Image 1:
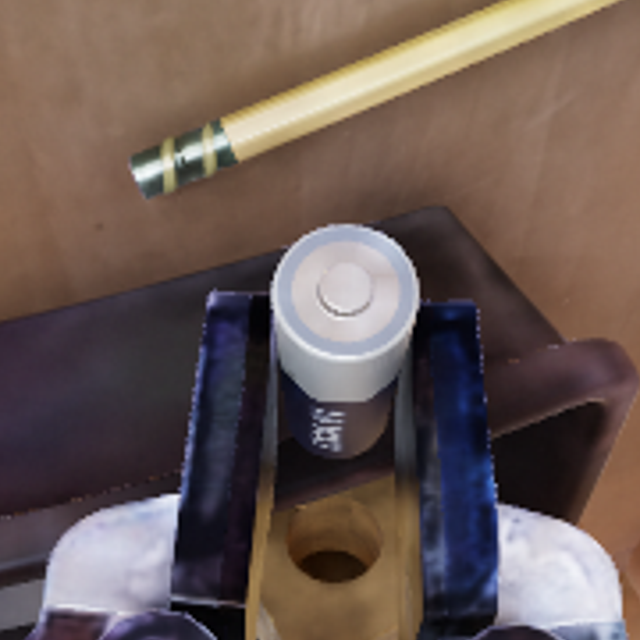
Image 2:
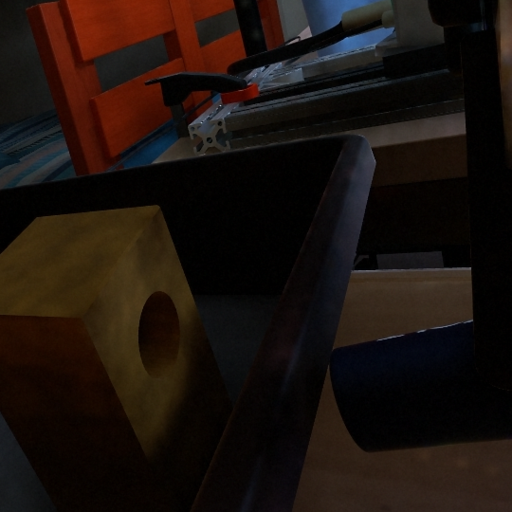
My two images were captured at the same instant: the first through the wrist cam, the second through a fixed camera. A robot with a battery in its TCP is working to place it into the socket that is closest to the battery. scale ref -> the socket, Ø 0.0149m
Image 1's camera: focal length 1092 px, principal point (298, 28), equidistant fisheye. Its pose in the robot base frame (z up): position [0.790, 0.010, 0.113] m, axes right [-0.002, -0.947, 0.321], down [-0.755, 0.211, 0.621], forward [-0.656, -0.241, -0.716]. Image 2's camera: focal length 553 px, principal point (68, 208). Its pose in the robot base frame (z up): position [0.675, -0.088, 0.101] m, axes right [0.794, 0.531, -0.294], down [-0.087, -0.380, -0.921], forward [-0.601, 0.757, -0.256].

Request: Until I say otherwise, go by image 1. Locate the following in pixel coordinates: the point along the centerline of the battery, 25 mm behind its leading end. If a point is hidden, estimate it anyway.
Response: (340, 360)
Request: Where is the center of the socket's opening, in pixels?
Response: (334, 539)
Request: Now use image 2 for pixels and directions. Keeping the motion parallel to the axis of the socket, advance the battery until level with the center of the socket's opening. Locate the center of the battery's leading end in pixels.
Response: (166, 378)
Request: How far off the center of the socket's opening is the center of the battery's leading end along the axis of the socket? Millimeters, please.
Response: 28.8 mm
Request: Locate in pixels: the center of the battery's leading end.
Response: (349, 399)
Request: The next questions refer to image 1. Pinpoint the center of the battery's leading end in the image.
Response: (336, 409)
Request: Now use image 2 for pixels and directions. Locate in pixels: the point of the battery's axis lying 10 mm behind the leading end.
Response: (428, 387)
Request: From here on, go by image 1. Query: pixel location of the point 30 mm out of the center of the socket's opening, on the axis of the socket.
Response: (340, 455)
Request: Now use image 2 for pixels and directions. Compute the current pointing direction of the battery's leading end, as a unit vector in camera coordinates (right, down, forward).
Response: [-0.74, 0.35, 0.57]
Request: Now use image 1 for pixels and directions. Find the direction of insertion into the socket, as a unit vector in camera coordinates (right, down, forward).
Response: [0.00, 0.76, 0.66]
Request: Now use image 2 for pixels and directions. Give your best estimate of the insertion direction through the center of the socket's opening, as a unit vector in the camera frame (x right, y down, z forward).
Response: [-0.79, 0.09, 0.60]
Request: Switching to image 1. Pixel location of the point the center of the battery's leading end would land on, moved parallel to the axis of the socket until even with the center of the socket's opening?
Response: (331, 495)
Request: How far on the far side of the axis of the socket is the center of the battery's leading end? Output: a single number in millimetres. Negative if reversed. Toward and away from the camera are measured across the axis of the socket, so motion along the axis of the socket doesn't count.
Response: 7.6
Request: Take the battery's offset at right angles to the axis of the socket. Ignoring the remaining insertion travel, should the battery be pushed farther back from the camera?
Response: No.
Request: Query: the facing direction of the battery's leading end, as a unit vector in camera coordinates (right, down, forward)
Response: [0.01, 0.55, 0.83]
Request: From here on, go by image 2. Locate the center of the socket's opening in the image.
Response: (160, 335)
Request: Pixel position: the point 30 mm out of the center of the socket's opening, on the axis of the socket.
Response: (353, 345)
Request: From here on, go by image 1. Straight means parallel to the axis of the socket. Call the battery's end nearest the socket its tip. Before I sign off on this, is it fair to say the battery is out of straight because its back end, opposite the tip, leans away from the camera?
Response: No
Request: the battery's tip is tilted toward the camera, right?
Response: no
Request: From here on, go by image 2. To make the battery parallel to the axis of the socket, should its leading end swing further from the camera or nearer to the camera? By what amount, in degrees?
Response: 4.2° nearer
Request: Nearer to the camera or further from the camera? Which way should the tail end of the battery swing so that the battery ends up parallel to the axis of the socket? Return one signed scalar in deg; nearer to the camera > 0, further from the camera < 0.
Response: -4.2
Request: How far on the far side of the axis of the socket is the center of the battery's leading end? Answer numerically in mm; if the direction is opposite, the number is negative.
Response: 2.6
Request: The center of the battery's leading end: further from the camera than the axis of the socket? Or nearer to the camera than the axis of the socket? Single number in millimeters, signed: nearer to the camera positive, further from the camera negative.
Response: -2.6
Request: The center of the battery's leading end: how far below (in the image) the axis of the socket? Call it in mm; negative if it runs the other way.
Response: 7.2
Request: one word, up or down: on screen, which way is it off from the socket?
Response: down
